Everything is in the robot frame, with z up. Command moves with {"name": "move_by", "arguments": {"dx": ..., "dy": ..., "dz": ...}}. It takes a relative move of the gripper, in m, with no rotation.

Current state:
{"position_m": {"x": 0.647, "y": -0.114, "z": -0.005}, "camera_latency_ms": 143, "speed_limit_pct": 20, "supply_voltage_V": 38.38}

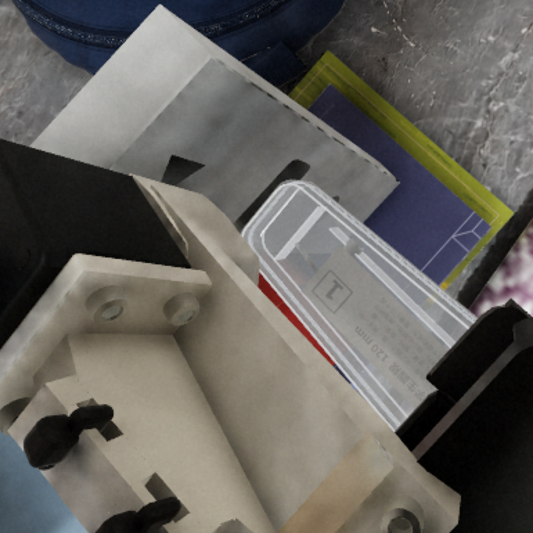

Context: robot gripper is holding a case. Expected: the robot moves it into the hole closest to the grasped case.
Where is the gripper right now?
{"x": 0.647, "y": -0.114, "z": -0.005}
